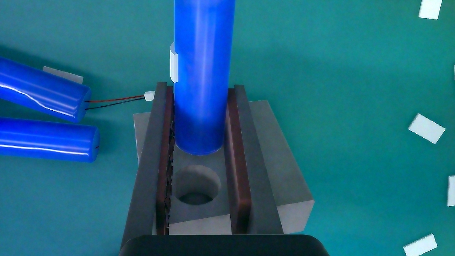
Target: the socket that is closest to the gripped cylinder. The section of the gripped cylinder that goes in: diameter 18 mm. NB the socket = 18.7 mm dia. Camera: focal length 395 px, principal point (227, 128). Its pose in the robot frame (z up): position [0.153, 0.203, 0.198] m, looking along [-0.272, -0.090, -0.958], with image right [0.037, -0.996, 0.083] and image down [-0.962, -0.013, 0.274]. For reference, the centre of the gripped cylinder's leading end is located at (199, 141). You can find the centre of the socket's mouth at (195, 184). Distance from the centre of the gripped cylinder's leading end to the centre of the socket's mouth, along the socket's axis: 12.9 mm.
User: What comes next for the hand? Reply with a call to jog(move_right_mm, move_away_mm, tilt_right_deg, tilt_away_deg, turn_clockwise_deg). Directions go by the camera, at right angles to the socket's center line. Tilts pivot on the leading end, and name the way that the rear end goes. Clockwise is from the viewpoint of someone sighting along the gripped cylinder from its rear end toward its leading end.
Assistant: jog(-0.8, -9.6, -1, -10, 0)

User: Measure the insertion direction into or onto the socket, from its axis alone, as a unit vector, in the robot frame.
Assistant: [-0.88, 0.00, -0.48]

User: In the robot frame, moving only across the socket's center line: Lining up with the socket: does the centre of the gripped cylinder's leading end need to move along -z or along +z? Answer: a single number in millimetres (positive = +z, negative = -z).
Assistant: 8.4

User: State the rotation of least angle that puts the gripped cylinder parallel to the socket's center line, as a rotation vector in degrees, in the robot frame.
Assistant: [0, -10, 1]

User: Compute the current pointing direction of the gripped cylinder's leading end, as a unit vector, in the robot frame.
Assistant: [-0.95, 0.01, -0.33]

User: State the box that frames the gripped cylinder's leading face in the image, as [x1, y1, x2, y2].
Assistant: [174, 127, 223, 157]

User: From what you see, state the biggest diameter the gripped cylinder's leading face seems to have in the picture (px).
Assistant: 49 px

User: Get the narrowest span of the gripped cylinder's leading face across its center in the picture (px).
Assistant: 29 px

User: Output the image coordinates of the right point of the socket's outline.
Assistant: (221, 184)

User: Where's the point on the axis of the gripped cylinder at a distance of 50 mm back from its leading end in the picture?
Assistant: (205, 7)

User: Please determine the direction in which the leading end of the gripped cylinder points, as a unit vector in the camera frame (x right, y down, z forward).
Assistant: [-0.08, 0.82, 0.57]

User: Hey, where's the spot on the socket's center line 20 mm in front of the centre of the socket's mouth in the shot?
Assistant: (196, 148)

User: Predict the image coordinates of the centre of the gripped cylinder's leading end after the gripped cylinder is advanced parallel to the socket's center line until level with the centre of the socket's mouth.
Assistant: (198, 164)
